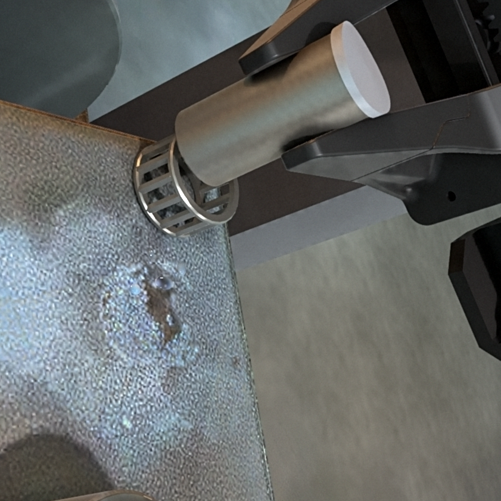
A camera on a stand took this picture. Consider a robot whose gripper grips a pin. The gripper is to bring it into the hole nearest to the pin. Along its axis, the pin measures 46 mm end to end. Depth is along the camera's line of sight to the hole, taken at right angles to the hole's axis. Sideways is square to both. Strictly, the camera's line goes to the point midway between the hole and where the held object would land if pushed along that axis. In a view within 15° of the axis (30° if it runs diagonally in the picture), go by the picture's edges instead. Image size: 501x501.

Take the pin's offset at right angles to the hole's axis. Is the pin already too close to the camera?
Yes

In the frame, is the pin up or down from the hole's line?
It's up from the line in the frame.

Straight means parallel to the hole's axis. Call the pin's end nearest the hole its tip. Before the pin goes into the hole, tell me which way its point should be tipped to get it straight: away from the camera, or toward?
Away

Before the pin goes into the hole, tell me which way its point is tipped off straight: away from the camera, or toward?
Toward
